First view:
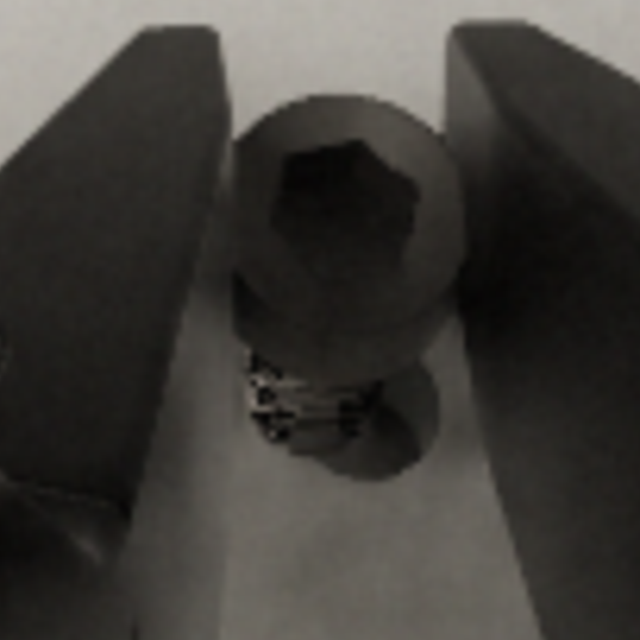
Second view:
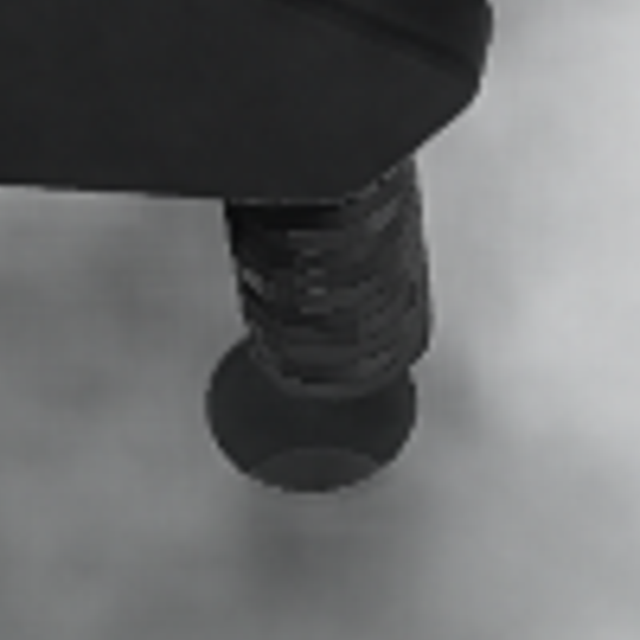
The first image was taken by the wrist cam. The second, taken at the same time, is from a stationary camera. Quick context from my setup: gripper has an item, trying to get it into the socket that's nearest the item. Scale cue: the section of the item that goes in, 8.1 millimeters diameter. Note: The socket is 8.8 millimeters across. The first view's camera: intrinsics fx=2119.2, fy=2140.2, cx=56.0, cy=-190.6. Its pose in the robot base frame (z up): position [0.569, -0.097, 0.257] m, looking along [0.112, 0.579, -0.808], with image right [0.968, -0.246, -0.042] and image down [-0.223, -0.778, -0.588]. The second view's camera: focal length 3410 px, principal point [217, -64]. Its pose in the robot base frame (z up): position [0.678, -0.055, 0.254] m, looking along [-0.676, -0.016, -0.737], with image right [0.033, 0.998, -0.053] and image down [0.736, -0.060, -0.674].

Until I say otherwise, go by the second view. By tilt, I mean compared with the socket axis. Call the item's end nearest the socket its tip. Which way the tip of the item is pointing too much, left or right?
It points too much to the right.
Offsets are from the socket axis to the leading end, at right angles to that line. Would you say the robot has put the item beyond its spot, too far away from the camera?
Yes
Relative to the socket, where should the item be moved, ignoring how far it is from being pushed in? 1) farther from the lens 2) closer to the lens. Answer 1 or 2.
2
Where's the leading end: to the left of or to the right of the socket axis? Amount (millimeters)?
Right, 1.4 mm
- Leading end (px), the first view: [309, 389]
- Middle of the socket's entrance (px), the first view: [364, 404]
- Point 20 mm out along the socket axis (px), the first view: [393, 264]
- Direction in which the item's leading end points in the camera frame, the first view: [0.04, 0.54, 0.84]
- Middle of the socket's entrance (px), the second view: [311, 401]
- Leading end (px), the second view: [340, 329]
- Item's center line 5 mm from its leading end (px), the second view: [330, 258]
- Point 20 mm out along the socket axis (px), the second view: [294, 105]
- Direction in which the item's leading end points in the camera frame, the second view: [0.11, 0.68, 0.73]
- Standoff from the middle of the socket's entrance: 0.9 mm
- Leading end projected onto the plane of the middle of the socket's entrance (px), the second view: [340, 340]
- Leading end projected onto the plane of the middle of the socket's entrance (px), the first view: [308, 394]
